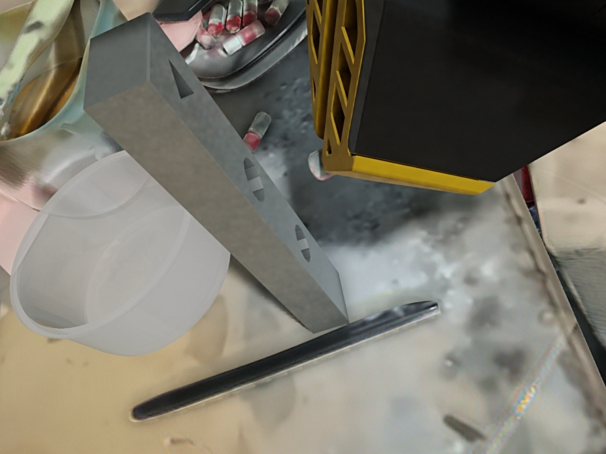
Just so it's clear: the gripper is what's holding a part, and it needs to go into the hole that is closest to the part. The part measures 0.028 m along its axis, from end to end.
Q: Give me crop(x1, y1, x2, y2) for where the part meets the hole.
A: crop(190, 120, 340, 270)
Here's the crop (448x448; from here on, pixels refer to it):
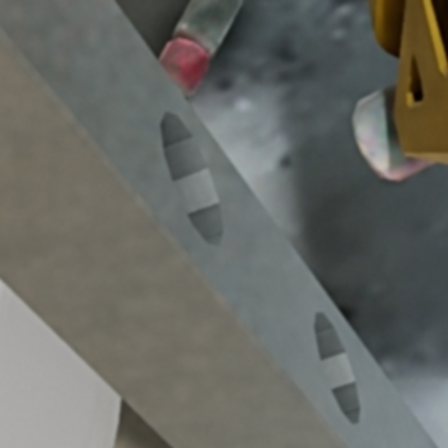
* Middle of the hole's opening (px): (192, 178)
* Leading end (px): (369, 145)
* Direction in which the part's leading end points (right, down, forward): [-0.85, 0.40, 0.35]
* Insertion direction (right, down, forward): [-0.92, 0.32, 0.21]
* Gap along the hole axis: 19 mm
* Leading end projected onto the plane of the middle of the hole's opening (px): (188, 212)
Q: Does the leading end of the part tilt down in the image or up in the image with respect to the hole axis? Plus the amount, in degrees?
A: 6° down
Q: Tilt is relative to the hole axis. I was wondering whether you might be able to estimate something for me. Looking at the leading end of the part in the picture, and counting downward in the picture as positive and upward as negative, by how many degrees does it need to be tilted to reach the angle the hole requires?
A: -6°
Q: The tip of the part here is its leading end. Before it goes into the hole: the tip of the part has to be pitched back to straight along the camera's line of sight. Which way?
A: Toward the lens
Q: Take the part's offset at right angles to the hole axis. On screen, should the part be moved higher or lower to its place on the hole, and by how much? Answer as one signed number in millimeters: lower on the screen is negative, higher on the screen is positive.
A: +3 mm
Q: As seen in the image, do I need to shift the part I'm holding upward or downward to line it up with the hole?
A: upward
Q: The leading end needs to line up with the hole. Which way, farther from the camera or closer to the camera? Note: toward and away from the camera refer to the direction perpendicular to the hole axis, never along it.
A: Farther
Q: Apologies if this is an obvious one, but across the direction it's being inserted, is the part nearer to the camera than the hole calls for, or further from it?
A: nearer
